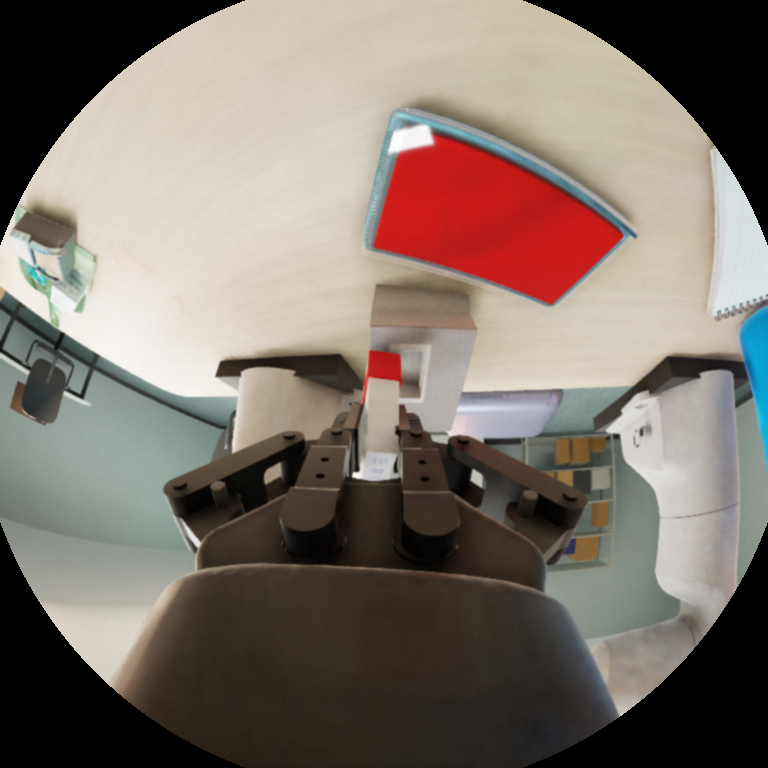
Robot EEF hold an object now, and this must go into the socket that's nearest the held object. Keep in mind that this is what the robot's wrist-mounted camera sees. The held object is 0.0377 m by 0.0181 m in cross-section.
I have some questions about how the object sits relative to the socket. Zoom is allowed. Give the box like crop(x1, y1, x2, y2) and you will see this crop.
crop(260, 280, 480, 500)
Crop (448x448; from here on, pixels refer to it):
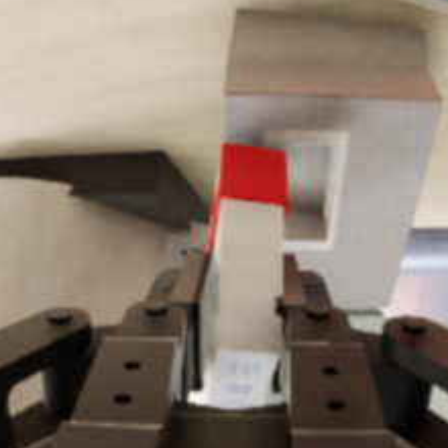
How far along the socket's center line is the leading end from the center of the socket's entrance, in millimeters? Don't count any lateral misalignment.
4 mm
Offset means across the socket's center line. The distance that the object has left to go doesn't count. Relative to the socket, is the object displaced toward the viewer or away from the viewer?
Toward the viewer
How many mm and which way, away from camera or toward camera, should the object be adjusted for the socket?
4 mm away from the camera.
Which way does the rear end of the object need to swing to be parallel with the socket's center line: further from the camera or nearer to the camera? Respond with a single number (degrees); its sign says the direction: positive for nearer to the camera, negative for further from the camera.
1
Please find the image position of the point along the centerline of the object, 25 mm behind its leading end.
(242, 258)
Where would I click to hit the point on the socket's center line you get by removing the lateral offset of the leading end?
(302, 204)
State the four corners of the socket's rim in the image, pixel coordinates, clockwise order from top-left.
(270, 141), (340, 143), (327, 241), (266, 240)
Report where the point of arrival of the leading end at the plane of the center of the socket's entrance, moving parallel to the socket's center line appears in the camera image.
(244, 187)
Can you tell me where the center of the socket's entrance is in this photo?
(301, 195)
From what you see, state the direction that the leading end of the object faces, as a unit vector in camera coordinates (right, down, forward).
[0.01, -0.68, 0.73]
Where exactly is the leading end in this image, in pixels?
(244, 196)
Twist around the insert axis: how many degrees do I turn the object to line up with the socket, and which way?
9°, counterclockwise
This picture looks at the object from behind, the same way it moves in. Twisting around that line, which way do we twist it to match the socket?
Counterclockwise.
